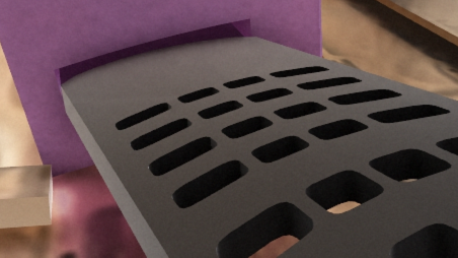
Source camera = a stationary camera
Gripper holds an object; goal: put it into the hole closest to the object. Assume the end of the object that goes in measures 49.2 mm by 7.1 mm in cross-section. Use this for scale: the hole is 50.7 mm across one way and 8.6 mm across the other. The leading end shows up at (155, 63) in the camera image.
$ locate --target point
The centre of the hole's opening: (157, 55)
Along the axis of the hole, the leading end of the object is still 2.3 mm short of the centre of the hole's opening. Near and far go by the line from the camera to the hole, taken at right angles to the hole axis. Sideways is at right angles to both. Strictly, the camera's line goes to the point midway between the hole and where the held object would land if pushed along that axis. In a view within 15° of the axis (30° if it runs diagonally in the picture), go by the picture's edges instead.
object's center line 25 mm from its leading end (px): (198, 90)
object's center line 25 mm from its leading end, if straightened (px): (183, 117)
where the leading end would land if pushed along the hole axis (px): (153, 59)
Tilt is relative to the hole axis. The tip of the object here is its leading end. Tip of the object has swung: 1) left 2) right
1
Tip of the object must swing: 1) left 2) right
2
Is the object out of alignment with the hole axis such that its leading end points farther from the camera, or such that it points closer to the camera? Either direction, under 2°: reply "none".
farther
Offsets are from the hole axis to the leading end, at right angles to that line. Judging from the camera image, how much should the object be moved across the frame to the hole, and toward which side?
1.4 mm toward the right
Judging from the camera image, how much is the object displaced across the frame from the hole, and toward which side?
1.4 mm toward the left
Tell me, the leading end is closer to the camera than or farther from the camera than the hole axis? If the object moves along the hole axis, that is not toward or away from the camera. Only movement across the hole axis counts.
farther
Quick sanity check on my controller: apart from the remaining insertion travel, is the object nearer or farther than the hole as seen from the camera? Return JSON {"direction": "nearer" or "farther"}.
{"direction": "farther"}
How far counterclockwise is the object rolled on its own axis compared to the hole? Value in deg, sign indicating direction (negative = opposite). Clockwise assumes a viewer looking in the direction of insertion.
-5
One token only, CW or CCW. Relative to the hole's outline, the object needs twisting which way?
CCW
